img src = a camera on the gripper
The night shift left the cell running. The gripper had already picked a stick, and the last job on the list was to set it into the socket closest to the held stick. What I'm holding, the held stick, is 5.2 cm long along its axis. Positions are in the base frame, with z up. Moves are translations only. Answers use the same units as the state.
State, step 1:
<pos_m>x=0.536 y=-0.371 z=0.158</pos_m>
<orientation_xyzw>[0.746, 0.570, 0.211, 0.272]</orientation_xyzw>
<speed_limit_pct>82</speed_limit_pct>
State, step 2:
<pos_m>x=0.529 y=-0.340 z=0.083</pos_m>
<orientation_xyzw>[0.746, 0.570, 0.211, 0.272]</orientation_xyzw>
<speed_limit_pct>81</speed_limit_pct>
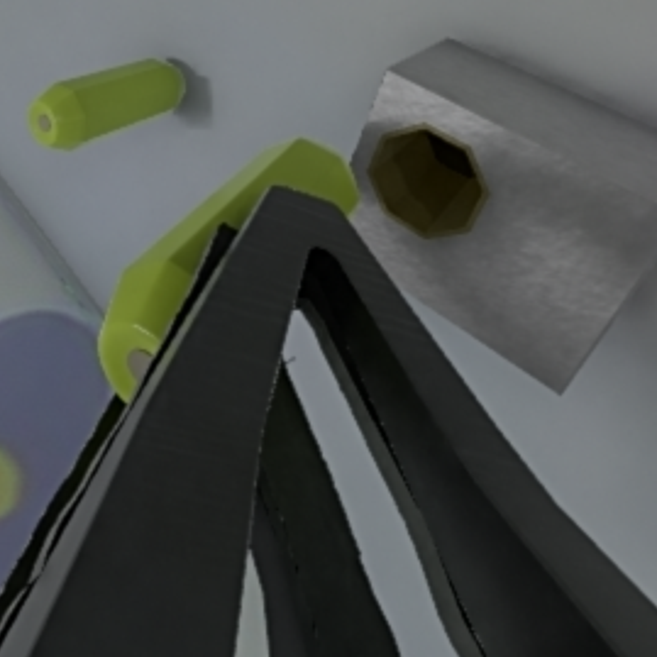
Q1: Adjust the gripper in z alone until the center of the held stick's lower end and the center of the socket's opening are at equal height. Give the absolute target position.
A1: x=0.529 y=-0.340 z=0.067
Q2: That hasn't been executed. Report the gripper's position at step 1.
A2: x=0.536 y=-0.371 z=0.158
